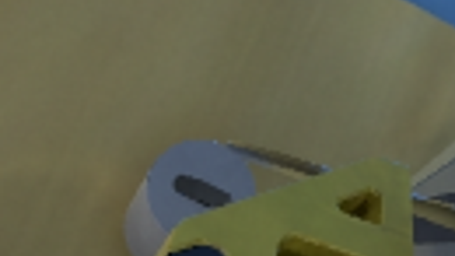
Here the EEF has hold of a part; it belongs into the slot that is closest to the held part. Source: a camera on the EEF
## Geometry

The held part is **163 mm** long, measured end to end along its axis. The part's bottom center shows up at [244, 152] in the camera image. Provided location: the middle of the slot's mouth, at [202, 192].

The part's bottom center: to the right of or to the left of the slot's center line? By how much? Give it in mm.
right, 5.3 mm
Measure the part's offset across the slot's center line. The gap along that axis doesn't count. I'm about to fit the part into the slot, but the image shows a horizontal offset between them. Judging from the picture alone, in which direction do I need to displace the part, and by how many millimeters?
Left, 5.3 mm.
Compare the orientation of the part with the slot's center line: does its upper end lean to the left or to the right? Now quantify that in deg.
left, 2°
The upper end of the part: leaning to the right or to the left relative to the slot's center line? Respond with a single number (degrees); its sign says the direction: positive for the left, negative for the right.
2
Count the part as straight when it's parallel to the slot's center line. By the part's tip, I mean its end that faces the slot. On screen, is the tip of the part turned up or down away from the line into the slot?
up
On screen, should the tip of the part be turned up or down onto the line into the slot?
down
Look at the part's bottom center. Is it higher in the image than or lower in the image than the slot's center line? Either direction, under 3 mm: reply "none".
higher
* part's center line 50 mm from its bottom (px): [299, 169]
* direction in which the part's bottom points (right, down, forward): [-0.17, -0.15, 0.98]
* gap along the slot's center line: 18.6 mm
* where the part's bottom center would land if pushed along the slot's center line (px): [224, 176]
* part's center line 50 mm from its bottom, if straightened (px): [313, 67]
